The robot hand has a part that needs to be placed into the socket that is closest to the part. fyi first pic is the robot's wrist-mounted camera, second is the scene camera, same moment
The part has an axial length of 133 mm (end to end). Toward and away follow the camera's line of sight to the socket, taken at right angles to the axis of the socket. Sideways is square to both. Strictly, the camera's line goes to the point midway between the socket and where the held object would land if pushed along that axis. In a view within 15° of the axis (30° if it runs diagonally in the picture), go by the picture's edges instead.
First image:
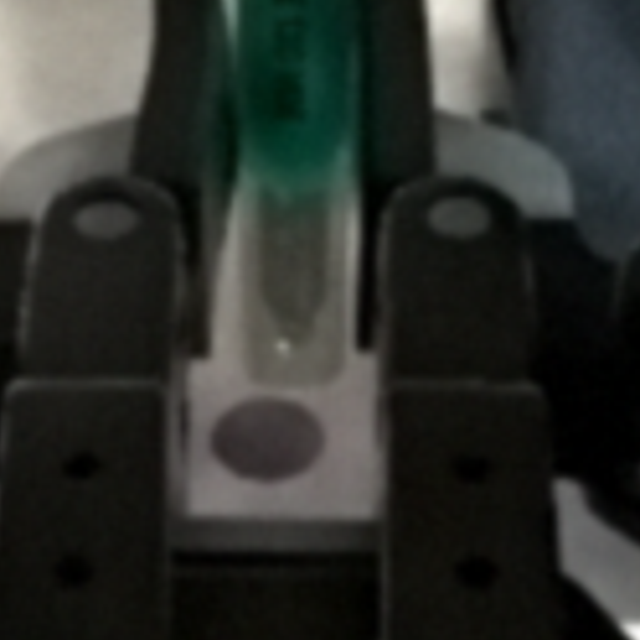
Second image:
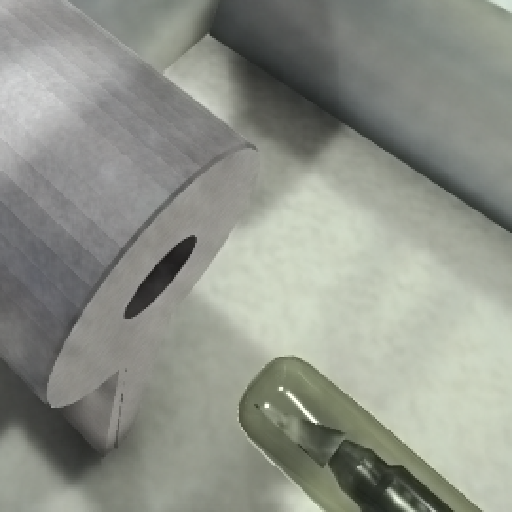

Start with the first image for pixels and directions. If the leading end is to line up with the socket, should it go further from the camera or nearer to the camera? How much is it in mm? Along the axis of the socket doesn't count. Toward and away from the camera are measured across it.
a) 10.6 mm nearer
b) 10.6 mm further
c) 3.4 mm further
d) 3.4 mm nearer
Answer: c
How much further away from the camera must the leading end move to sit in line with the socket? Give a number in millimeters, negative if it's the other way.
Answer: 3.4
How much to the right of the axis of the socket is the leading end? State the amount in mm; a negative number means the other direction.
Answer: 3.6
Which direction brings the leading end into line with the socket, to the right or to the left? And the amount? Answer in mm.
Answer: Left, 3.6 mm
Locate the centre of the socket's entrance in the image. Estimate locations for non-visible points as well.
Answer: (267, 438)
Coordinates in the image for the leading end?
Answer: (293, 380)
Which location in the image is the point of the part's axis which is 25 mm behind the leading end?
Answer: (294, 261)
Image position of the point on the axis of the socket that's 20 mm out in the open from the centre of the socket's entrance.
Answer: (265, 353)
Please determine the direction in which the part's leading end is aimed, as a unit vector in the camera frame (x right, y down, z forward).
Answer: [0.00, 0.55, 0.84]
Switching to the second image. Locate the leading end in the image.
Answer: (255, 378)
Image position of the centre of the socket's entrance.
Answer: (161, 276)
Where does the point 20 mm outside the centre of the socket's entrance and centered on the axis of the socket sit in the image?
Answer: (271, 376)
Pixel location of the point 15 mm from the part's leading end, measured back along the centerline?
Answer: (351, 465)
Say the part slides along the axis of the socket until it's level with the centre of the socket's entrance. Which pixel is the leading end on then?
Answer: (148, 280)
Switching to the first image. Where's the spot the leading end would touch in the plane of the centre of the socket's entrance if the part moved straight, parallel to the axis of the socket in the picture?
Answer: (294, 459)
